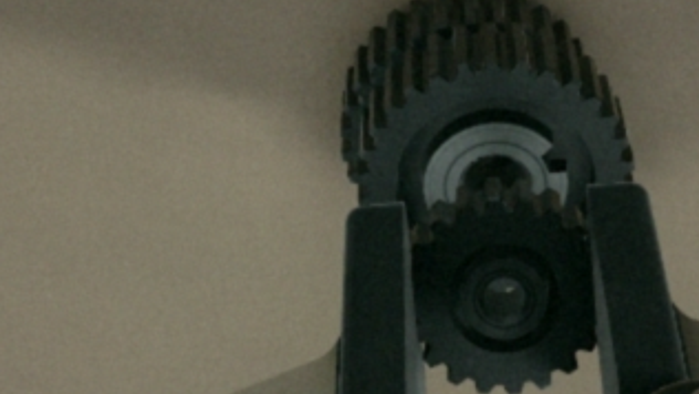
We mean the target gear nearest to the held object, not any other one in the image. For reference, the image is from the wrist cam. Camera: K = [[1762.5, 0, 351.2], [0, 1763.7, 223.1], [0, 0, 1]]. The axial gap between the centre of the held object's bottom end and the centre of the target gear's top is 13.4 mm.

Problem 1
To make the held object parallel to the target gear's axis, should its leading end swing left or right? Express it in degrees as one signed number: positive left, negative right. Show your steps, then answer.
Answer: Leading end at [502, 273]
10 mm back along its center line: [504, 300]
If it were straight, that would be at [506, 325]
The difference has a component of 0.0 px left
At about 9.43 px/mm, that's 0.0 / 9.43 = 0.0 mm
Its back end leans asin(0.0 / 10) = 0° that way
Final answer: 0

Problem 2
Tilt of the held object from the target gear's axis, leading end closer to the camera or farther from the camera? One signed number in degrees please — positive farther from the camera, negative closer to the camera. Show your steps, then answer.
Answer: Leading end at [502, 273]
10 mm back along its center line: [504, 300]
If it were straight, that would be at [506, 325]
The difference has a component of 23.1 px closer to the camera
At about 7.7 px/mm, that's 23.1 / 7.7 = 3.0 mm
Its back end leans asin(3.0 / 10) = 17° that way, so its leading end points farther from the camera
Final answer: +17

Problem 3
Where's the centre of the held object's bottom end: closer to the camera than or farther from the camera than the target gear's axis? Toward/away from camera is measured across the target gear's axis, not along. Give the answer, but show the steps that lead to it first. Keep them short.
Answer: Leading end at [502, 273], target gear at [495, 186]
Gap along the axis ≈ 13.4 mm
Pushed straight on, it lands at [496, 210]
Its miss has a component of 24.4 px farther from the camera
Scale that way ≈ 7.27 px/mm
Offset = 24.4 / 7.27 = 3.4 mm
Final answer: farther
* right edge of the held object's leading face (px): [603, 264]
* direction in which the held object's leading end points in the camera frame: [0.06, -0.25, 0.97]
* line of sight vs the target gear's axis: 31°
